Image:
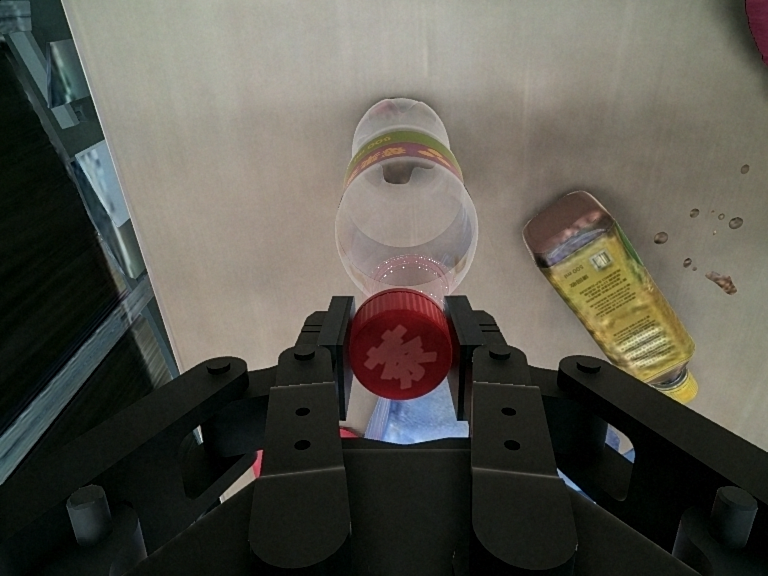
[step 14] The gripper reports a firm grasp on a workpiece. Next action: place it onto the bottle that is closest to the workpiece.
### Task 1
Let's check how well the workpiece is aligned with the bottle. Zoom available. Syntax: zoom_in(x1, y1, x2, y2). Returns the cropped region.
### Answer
zoom_in(340, 250, 520, 430)
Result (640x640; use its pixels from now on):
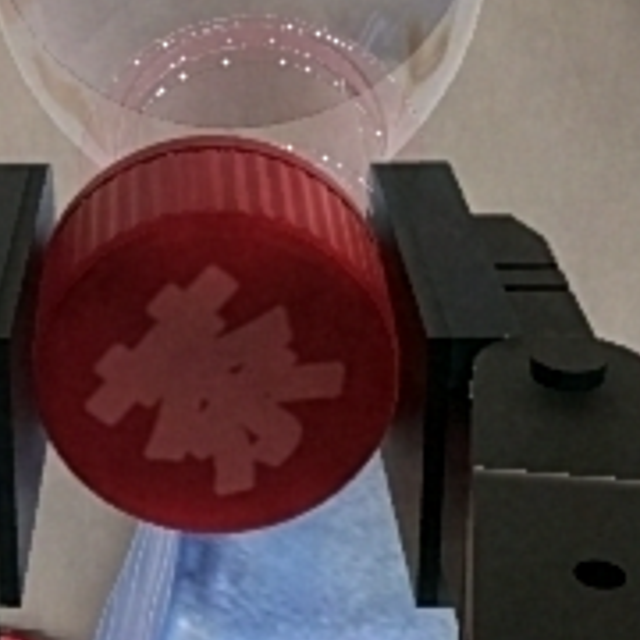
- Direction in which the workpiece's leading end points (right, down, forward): [0.01, -0.37, 0.93]
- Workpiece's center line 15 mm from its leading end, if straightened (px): [213, 405]
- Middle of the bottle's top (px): [257, 262]
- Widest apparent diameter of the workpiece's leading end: 343 px
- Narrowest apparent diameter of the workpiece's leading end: 306 px
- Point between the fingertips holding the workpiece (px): [210, 292]
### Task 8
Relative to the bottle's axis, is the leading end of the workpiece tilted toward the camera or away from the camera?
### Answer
Away
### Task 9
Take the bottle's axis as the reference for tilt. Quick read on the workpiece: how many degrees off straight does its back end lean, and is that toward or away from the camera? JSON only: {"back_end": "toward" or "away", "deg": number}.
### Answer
{"back_end": "toward", "deg": 9}
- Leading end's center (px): [211, 292]
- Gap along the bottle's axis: 0.0046 m
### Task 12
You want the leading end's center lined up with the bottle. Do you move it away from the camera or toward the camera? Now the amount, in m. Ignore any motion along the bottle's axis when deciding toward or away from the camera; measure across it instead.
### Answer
Away, 0.0003 m
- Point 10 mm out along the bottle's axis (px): [261, 332]
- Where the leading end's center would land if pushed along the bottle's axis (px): [211, 261]
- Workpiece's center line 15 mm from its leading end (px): [214, 380]
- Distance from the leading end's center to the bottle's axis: 0.0041 m
